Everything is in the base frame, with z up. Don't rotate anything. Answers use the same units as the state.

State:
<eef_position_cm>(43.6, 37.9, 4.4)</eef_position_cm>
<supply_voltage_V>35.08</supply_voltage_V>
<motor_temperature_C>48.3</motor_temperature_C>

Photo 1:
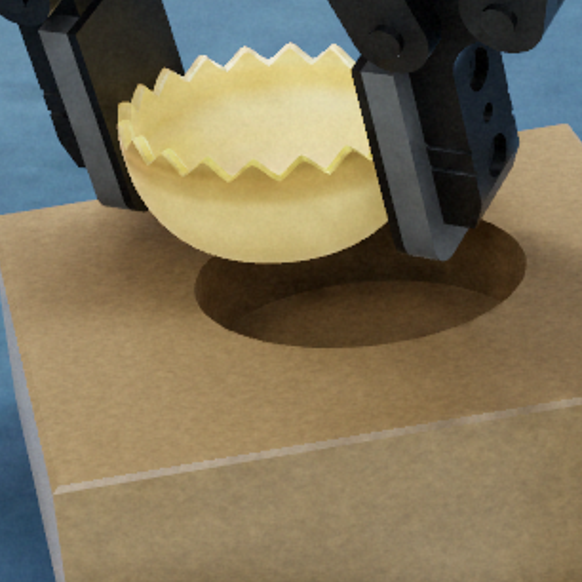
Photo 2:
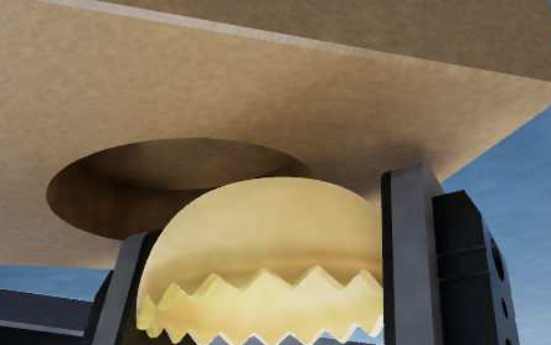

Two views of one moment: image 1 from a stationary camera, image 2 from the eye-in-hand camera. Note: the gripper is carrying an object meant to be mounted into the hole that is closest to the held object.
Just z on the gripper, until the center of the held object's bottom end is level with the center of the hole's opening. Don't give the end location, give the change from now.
(0.0, 0.0, -0.3)
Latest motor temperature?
48.3 C
